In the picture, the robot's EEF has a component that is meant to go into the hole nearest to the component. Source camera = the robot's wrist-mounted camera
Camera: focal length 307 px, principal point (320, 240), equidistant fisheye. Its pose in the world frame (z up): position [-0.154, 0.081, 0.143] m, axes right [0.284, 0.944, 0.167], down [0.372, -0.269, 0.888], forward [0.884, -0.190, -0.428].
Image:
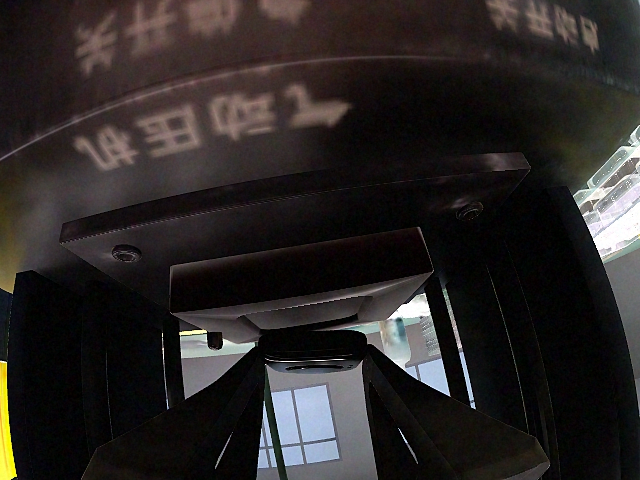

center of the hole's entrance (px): (307, 320)
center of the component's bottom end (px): (313, 343)
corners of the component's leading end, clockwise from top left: (254, 330), (368, 326), (356, 350), (274, 353)
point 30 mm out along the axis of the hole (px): (320, 396)
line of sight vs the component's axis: 78 deg
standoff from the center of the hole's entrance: 8.7 mm
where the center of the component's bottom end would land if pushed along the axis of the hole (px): (310, 322)
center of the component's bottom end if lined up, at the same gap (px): (311, 342)

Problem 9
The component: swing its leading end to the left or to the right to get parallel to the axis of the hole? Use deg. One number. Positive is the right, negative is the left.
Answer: -8

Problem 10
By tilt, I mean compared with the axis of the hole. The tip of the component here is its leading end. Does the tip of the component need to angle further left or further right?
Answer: Further left

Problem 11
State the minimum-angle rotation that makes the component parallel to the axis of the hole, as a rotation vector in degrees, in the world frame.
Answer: [-6, 7, 0]

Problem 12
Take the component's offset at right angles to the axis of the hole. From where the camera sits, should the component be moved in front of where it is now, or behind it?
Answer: in front

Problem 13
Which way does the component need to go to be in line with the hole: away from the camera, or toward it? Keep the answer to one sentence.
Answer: It needs to go toward the camera.

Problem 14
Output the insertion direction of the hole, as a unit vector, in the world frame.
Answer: [0.00, 0.00, -1.00]

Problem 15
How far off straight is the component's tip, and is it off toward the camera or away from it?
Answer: 5°, away from the camera

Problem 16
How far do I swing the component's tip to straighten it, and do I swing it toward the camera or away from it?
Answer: 5°, toward the camera

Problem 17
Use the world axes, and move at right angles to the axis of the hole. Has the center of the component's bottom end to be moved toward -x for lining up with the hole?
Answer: yes

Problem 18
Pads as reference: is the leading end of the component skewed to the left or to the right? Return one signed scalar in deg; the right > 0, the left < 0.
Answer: 0
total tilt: 9 deg
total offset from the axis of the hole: 3.9 mm
